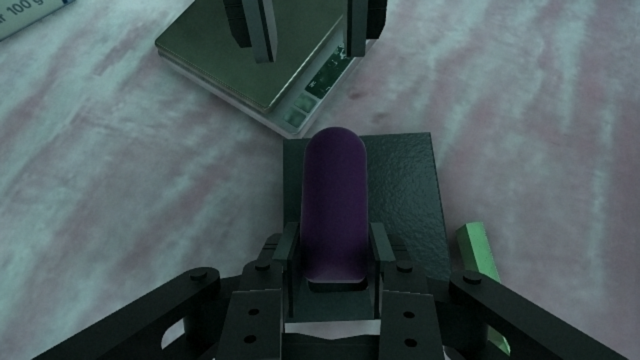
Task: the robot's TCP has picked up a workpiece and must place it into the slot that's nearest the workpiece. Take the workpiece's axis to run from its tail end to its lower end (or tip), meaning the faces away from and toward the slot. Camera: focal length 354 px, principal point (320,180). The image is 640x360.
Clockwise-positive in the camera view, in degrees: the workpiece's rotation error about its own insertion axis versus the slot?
3°
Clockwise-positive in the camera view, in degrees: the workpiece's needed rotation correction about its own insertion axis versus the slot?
-3°
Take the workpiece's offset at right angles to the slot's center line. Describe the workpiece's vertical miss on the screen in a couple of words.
Too far up
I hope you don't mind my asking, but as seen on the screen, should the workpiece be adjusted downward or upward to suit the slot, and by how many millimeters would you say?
Downward, 1.8 mm
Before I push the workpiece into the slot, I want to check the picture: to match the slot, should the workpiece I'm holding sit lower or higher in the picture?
lower
